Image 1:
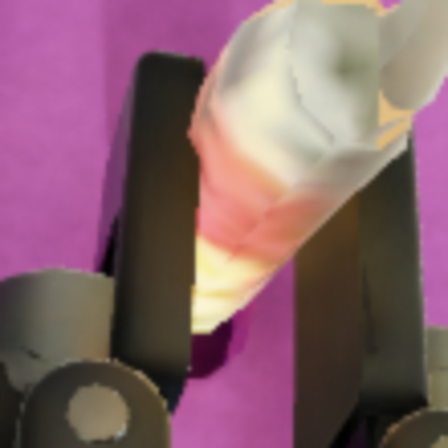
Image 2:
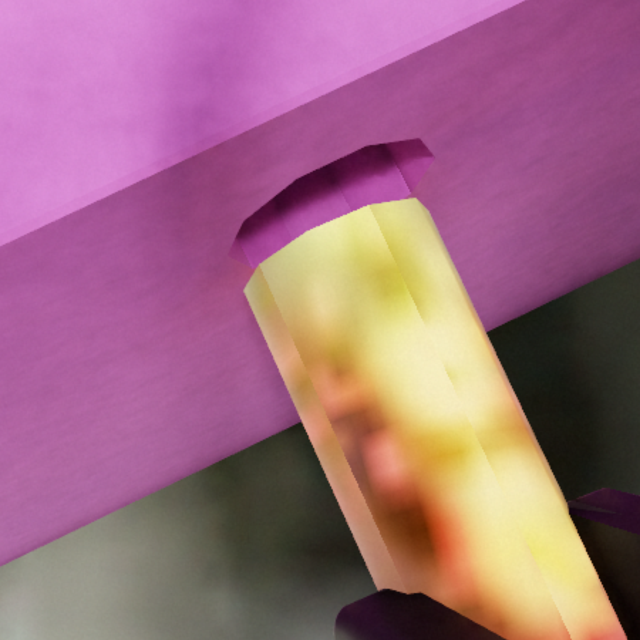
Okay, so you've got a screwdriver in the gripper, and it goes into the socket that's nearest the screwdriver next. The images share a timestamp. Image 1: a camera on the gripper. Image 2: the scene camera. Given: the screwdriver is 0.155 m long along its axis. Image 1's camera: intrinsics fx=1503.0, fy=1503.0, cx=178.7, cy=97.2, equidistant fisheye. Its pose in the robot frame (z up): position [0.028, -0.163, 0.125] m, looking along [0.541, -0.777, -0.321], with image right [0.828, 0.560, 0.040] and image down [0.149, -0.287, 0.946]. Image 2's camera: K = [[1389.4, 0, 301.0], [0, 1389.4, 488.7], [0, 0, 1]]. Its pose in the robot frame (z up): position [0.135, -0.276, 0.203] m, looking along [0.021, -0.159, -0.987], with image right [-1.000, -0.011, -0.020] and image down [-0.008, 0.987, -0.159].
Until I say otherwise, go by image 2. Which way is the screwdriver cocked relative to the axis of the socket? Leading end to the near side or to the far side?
Near side
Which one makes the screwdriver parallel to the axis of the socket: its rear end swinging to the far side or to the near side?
Near side
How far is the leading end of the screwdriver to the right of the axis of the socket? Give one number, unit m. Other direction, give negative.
-0.0014
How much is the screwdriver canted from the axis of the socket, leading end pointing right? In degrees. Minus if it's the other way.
+2.6
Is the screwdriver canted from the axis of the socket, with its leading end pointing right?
Yes
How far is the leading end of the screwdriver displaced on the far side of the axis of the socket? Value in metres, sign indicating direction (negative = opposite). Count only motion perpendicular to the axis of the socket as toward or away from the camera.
+0.0044
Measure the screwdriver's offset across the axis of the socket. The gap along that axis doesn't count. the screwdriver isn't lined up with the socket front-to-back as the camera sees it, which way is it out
back, away from the camera
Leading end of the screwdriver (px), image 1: (185, 265)
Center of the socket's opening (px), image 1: (180, 304)
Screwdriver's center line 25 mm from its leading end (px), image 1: (223, 207)
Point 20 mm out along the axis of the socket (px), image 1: (202, 270)
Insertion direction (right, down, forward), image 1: [-0.13, 0.32, 0.94]
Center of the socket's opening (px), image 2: (331, 206)
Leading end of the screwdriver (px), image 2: (335, 247)
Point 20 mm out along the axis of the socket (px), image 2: (437, 411)
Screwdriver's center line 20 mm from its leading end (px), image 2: (428, 451)
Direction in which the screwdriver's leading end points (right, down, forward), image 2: [-0.40, -0.91, 0.11]
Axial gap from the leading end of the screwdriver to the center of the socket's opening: 0.0020 m
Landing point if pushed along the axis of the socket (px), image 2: (325, 228)
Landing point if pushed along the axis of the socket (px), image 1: (183, 269)
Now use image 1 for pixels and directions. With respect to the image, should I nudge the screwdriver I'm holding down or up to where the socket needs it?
down
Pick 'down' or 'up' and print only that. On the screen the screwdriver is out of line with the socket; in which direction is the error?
up
